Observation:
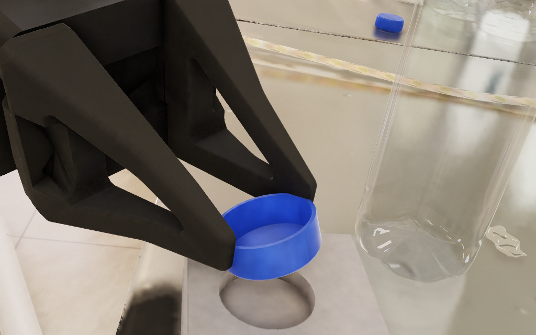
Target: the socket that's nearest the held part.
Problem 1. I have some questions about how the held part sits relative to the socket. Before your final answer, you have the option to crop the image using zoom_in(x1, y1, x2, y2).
zoom_in(150, 95, 390, 335)
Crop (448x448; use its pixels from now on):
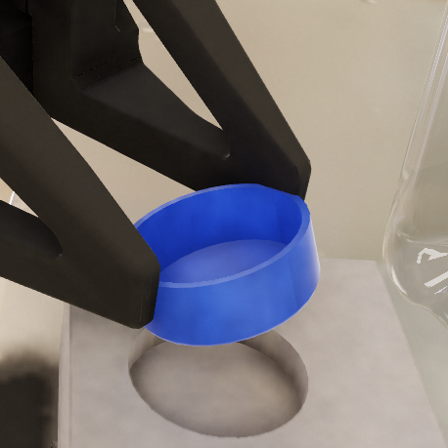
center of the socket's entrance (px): x=218, y=369
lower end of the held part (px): x=228, y=292
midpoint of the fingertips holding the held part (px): x=230, y=247
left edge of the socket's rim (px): x=129, y=350
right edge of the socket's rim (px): x=308, y=387
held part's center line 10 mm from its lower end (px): x=214, y=237
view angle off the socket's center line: 48°
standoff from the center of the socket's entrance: 26.4 mm
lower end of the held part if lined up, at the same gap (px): x=243, y=249
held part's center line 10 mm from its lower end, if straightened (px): x=238, y=240
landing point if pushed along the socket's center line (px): x=204, y=416

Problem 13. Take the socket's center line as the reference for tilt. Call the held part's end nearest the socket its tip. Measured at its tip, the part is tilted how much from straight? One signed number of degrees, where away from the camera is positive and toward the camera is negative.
-3°

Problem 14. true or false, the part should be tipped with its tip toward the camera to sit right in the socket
false

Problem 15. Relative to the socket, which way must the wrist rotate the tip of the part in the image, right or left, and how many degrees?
Left, 22 degrees

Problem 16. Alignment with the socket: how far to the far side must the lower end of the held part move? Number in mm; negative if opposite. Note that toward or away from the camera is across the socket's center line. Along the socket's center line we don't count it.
12.0

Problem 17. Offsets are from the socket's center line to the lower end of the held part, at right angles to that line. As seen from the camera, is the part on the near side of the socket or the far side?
near

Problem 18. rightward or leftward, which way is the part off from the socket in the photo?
leftward
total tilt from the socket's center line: 22°
